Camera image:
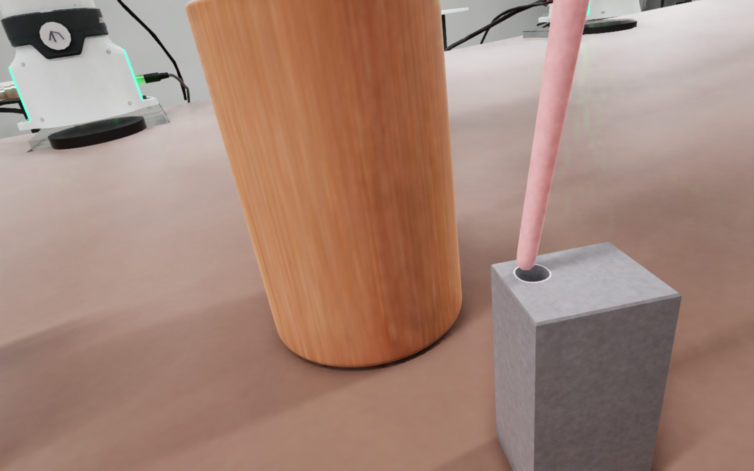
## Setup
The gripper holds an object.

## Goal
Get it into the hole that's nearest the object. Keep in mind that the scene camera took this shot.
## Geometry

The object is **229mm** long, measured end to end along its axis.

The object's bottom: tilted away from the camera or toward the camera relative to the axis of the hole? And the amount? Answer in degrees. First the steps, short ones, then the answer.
If it were straight, the object would be seen about 59° from end-on
It's seen about 57° from end-on
Its back end leans 59 - 57 = 2° toward the camera, so its bottom points away from the camera
Final answer: Away, 2 degrees
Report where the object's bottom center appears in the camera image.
(524, 268)
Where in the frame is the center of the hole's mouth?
(532, 273)
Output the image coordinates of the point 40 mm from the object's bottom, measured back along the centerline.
(555, 89)
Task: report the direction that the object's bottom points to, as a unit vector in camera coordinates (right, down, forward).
[0.02, 0.86, 0.51]
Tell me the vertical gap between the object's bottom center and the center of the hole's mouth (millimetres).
0.9 mm
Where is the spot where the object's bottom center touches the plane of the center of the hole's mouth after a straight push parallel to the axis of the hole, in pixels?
(524, 272)
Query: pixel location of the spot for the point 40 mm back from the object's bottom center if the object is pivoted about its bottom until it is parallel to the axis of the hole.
(524, 88)
